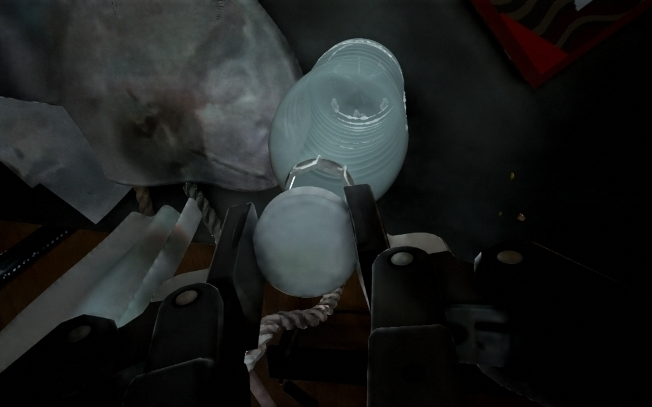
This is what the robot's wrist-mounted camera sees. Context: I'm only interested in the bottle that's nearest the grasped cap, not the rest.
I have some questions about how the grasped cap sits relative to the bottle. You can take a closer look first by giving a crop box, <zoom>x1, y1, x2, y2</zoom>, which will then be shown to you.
<zoom>220, 120, 390, 290</zoom>
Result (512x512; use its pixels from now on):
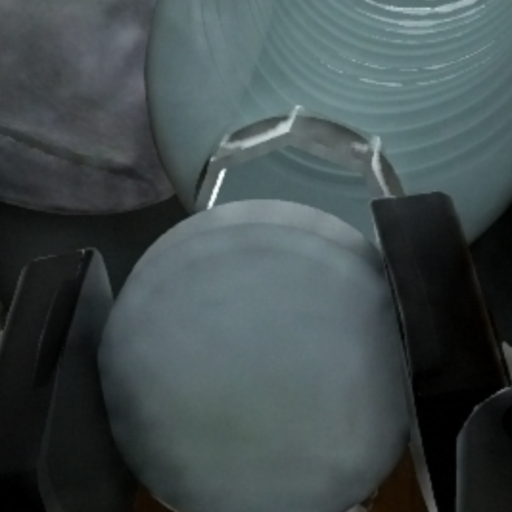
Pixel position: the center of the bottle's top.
(294, 236)
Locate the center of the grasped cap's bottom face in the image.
(264, 346)
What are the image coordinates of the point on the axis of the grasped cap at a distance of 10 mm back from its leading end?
(260, 381)
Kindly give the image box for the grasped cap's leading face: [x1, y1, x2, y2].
[112, 198, 415, 486]
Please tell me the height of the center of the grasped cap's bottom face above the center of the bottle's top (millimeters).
21.2 mm
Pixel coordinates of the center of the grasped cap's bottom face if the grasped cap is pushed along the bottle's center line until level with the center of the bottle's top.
(295, 250)
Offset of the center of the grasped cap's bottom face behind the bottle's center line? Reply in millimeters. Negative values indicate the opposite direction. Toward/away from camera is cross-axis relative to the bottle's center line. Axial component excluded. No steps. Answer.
+1.5
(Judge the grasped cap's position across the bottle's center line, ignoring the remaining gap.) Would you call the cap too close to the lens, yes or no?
No
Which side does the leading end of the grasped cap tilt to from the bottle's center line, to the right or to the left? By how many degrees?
left, 3 degrees
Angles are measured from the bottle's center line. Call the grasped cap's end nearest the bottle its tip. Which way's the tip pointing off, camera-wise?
Away from the camera.
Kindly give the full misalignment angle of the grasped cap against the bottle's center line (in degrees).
15 degrees
